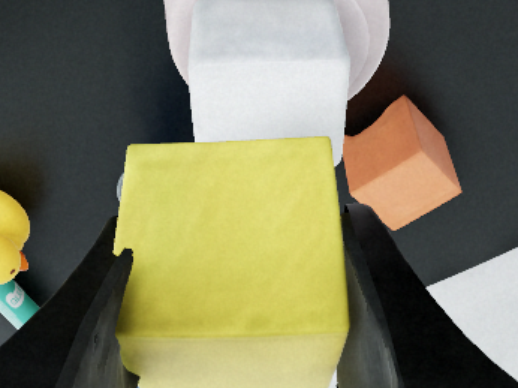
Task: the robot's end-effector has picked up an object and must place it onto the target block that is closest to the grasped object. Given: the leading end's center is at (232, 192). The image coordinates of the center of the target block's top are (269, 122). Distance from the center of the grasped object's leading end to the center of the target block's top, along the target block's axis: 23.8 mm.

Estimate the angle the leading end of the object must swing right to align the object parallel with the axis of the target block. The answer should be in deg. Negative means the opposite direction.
-1
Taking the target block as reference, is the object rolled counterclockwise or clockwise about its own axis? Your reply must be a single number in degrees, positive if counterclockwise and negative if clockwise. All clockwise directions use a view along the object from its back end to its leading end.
1
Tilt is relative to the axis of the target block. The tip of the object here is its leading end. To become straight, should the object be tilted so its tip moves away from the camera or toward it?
It should be tilted so its tip moves away from the camera.
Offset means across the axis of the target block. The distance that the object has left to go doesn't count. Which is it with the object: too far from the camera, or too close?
Too close to the camera, 4 mm.
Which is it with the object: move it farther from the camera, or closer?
Move it farther from the camera, 4 mm.
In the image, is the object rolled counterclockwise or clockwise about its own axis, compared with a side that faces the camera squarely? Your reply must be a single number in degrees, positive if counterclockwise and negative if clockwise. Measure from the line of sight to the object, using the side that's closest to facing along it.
3
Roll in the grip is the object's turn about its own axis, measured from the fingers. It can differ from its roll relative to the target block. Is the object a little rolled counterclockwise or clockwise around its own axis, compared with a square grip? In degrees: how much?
counterclockwise, 1°
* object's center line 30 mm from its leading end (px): (230, 345)
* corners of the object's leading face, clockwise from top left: (125, 139), (331, 133), (320, 232), (154, 236)
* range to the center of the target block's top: 14.7 cm
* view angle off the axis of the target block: 42°
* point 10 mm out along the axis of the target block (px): (271, 154)
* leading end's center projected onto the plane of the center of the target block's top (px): (232, 109)
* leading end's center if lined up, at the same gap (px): (275, 205)
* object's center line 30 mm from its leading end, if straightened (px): (231, 330)
